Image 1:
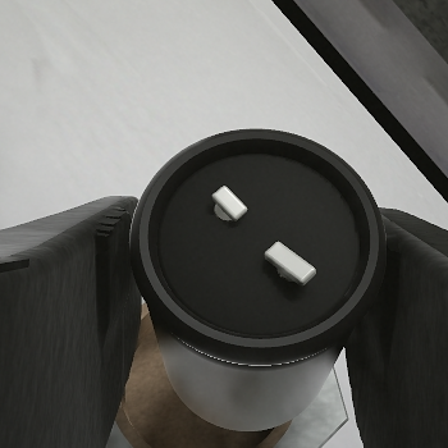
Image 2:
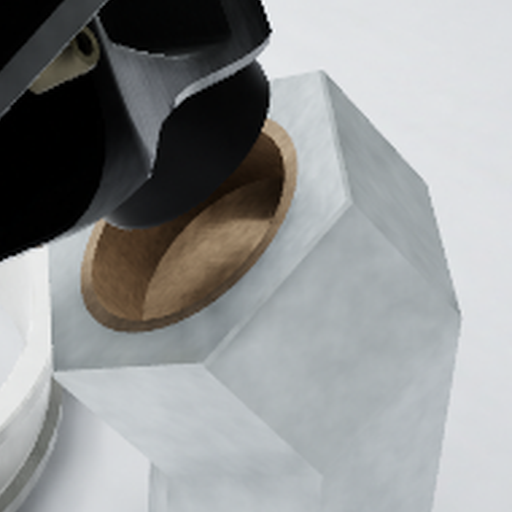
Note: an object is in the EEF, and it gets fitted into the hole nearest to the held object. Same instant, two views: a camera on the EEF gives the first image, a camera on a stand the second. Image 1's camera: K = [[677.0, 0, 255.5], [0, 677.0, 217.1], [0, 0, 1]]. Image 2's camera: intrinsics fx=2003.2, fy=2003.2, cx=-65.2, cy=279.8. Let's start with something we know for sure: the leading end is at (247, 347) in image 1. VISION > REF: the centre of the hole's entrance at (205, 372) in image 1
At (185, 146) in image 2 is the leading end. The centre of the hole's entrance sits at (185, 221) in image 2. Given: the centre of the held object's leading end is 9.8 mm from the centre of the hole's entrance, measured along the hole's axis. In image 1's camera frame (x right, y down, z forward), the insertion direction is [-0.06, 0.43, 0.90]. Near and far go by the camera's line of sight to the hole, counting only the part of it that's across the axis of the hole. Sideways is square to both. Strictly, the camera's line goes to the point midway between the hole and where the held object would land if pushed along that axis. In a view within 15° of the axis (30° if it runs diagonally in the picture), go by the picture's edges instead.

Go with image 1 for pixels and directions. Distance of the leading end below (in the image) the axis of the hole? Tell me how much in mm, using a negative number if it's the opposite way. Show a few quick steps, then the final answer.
Leading end at (247, 347), hole at (205, 372)
Gap along the axis ≈ 9.8 mm
Pushed straight in, it lands at (244, 362)
Its miss has a component of 11.3 px toward the top of the picture
Scale that way ≈ 5.55 px/mm
Offset = 11.3 / 5.55 = 2.0 mm
=> -2.0
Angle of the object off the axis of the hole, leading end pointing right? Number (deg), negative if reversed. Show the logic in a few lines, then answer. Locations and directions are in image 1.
Leading end at (247, 347)
30 mm back along its center line: (254, 280)
If it were straight, that would be at (259, 286)
The difference has a component of 5.0 px left
At about 7.79 px/mm, that's 5.0 / 7.79 = 0.6 mm
Its back end leans asin(0.6 / 30) = 1° that way, so its leading end points right
=> 1
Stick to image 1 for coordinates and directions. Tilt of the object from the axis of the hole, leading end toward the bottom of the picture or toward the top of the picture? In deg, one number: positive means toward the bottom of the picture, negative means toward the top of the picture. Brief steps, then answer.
Leading end at (247, 347)
30 mm back along its center line: (254, 280)
If it were straight, that would be at (259, 286)
The difference has a component of 6.6 px toward the top of the picture
At about 7.36 px/mm, that's 6.6 / 7.36 = 0.9 mm
Its back end leans asin(0.9 / 30) = 2° that way, so its leading end points toward the bottom of the picture
=> 2
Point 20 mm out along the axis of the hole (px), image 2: (90, 129)
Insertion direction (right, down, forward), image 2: [0.66, 0.56, 0.50]
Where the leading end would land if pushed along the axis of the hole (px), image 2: (230, 191)
